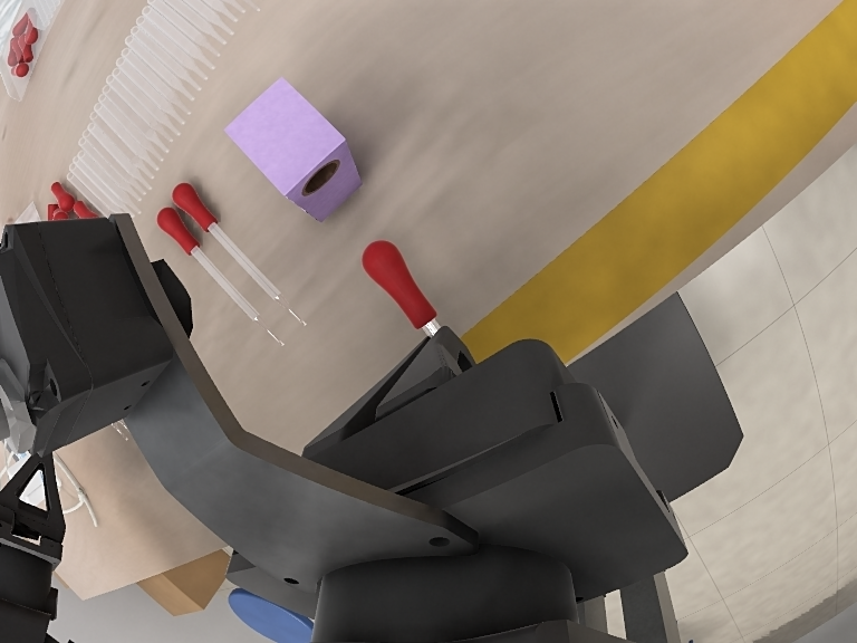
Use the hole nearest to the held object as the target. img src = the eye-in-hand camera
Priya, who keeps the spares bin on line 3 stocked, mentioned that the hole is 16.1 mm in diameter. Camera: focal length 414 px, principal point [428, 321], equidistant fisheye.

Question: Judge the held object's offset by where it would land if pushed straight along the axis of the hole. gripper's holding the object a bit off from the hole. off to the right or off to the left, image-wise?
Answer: to the left
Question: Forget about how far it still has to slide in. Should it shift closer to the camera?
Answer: Yes
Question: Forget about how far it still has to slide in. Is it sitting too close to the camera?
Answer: No
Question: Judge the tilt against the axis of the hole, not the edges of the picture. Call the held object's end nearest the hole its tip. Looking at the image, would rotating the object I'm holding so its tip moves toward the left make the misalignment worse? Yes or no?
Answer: No
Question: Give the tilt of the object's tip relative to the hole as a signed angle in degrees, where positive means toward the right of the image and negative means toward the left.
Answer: +7°
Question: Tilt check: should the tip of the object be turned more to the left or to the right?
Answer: left
